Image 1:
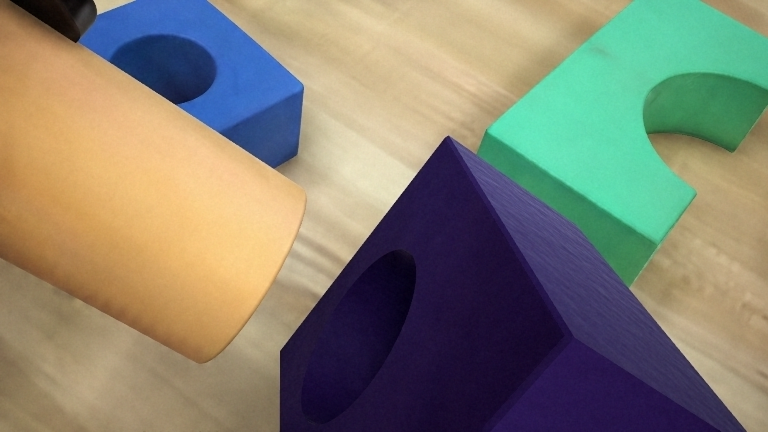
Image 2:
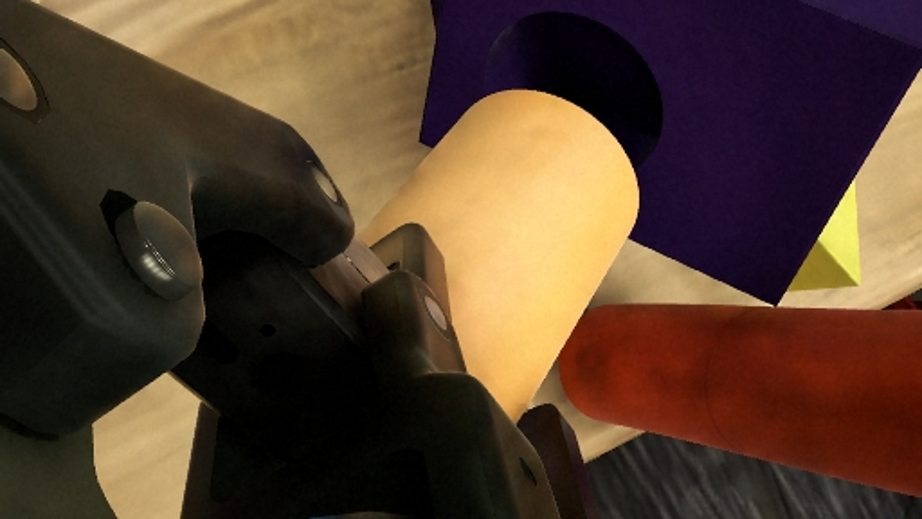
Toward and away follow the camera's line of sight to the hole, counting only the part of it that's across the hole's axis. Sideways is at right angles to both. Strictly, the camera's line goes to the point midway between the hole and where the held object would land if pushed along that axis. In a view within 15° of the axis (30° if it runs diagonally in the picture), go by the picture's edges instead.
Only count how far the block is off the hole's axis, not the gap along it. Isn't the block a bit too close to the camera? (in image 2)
Yes
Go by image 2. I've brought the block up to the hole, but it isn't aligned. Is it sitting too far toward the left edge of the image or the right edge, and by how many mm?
The right edge, 4 mm
